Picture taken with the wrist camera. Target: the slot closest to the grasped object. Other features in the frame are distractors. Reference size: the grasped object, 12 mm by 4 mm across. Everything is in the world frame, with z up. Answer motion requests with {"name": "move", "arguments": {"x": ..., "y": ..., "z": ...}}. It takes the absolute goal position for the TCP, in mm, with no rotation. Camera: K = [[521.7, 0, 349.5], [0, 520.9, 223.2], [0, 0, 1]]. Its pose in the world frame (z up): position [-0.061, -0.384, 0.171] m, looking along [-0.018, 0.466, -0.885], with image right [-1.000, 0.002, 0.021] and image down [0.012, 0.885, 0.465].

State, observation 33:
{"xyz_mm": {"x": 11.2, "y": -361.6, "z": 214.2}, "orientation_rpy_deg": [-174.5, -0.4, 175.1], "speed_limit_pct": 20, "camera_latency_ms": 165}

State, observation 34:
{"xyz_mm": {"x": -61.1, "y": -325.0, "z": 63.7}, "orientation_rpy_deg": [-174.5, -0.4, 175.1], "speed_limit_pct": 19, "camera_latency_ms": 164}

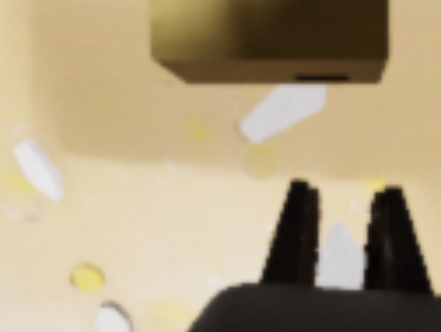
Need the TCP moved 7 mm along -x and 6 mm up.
{"name": "move", "arguments": {"x": -68.1, "y": -325.0, "z": 69.7}}
